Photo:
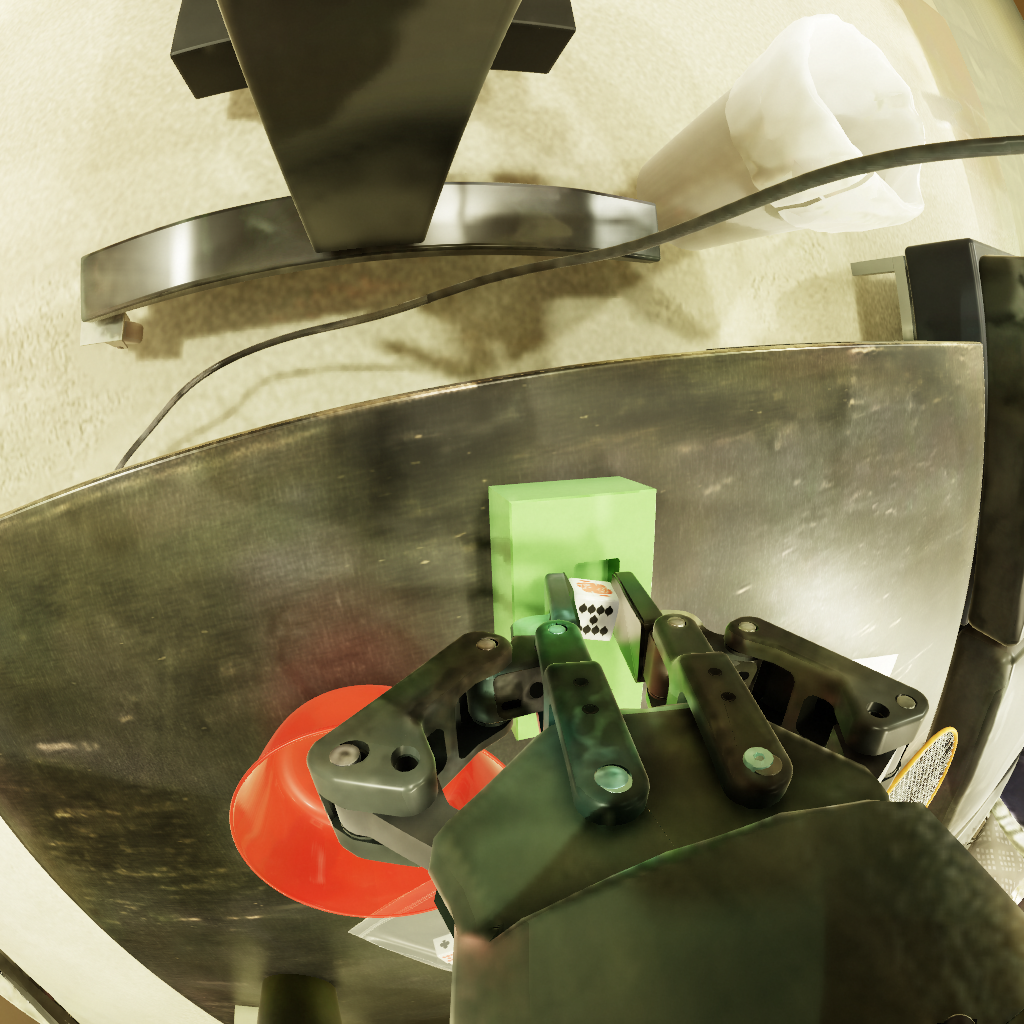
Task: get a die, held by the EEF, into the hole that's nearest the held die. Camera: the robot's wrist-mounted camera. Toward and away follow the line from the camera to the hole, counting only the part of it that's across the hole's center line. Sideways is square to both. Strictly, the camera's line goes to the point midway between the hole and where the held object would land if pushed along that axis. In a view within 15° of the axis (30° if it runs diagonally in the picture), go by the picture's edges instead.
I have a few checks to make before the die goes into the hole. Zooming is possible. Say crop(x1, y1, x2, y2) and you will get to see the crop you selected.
crop(520, 500, 680, 660)
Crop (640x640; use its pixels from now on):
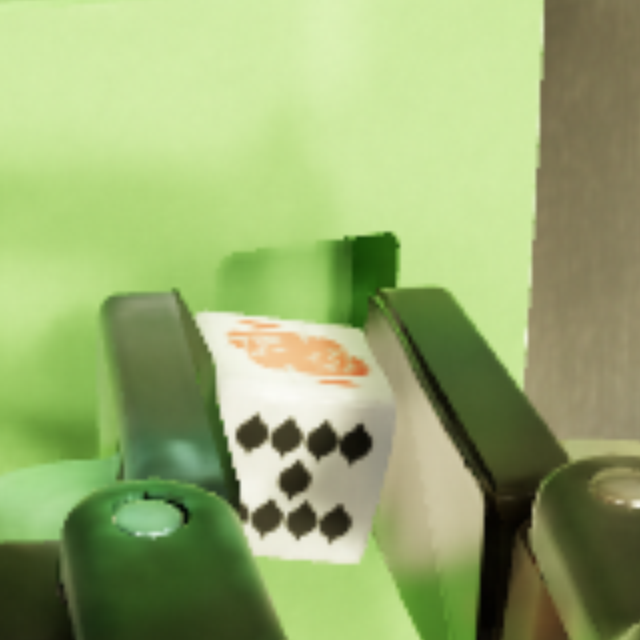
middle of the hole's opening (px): [307, 336]
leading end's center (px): [261, 395]
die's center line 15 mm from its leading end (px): [290, 474]
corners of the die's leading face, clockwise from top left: [190, 304], [366, 324], [329, 482], [157, 465]
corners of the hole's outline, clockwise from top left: [215, 255], [400, 230], [392, 412], [213, 443]
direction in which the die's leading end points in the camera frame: [-0.03, -0.27, 0.96]
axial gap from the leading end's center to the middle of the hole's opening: 5.4 mm
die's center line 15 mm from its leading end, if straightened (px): [334, 462]
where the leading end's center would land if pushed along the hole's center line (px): [237, 373]
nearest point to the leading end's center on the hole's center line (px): [332, 357]

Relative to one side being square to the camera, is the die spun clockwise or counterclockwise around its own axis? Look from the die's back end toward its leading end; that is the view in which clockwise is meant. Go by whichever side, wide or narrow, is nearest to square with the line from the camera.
clockwise

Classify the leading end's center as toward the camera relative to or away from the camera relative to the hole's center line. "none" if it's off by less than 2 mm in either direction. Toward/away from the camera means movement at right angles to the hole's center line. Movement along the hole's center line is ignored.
toward

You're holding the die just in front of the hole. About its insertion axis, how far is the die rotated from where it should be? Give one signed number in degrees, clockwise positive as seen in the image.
+10°

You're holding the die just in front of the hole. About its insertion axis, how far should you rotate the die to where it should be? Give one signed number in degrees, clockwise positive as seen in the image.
-10°

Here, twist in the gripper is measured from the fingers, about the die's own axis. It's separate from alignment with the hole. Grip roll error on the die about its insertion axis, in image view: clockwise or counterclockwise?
clockwise

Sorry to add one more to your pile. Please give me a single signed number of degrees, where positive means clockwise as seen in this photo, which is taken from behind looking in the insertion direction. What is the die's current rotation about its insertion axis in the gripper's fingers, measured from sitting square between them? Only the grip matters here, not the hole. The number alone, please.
8

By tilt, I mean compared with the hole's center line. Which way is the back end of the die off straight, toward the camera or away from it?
Toward the camera, by 9°.

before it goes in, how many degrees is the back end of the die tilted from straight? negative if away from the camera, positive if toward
+9°

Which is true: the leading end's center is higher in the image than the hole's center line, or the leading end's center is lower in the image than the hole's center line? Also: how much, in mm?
lower, 6.7 mm

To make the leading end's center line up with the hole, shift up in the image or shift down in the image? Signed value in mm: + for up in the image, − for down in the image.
6.7

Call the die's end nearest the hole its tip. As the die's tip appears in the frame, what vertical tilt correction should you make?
Tip tilted down
